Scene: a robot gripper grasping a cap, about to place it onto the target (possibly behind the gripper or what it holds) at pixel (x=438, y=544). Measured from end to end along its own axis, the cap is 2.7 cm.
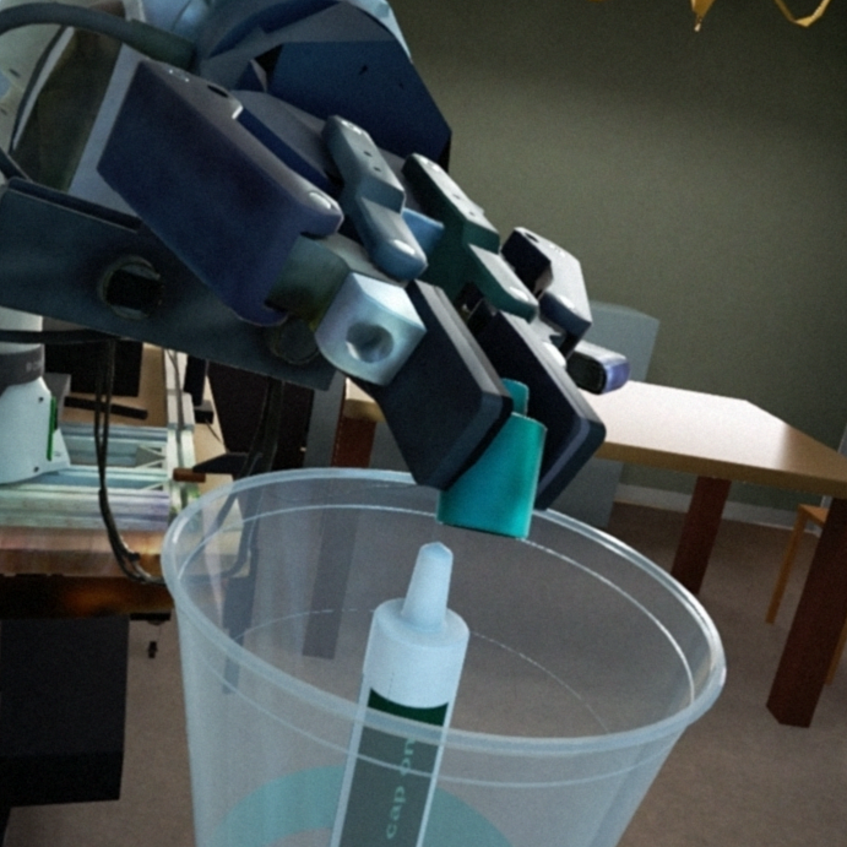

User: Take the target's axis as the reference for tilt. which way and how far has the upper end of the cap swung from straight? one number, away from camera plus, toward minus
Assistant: +23°
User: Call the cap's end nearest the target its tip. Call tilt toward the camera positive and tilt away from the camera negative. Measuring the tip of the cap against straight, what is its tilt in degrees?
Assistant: +23°
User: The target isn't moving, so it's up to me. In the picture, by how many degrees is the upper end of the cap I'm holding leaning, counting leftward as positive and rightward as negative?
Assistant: 3°
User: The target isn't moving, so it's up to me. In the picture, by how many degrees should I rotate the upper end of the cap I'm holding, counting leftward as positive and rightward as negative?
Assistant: -3°
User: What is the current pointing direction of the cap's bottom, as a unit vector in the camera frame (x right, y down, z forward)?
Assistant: [-0.17, 0.97, -0.18]
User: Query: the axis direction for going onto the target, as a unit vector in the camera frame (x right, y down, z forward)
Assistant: [-0.18, 0.96, 0.22]
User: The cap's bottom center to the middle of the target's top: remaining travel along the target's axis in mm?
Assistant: 4 mm
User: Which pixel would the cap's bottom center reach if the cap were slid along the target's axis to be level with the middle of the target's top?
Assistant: (475, 553)
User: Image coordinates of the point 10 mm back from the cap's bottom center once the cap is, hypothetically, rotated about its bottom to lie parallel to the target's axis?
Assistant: (491, 479)
